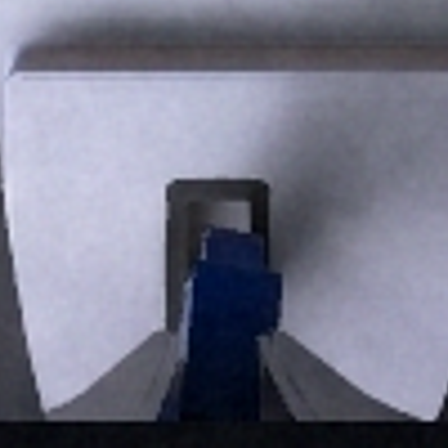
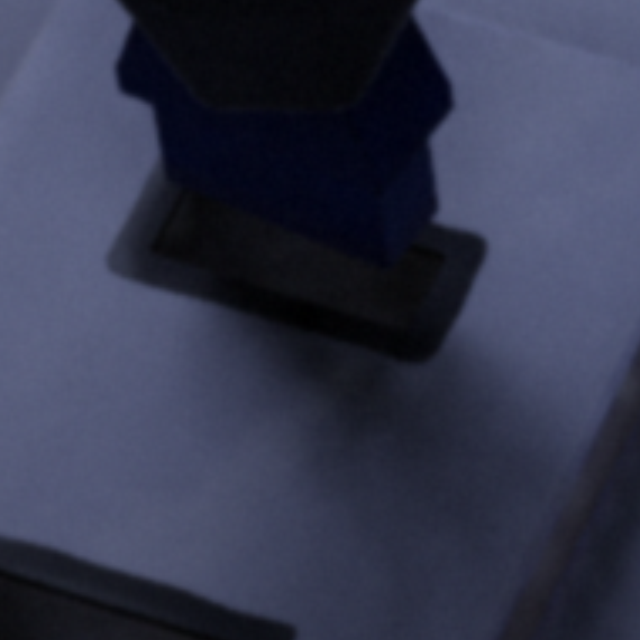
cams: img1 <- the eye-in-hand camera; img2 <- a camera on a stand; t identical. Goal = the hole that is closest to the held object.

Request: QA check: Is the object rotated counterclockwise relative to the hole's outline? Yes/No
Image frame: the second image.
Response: No

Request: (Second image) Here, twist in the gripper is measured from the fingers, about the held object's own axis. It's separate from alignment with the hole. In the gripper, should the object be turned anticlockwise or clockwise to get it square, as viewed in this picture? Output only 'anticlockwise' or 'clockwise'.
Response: anticlockwise

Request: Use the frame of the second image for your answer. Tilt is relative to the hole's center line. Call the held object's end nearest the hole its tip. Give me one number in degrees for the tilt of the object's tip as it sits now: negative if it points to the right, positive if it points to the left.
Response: -5°

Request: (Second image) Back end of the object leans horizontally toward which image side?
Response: Left

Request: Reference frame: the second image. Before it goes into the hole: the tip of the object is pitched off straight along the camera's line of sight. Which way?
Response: Toward the lens

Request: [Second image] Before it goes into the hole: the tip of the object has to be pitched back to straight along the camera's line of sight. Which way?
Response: Away from the lens
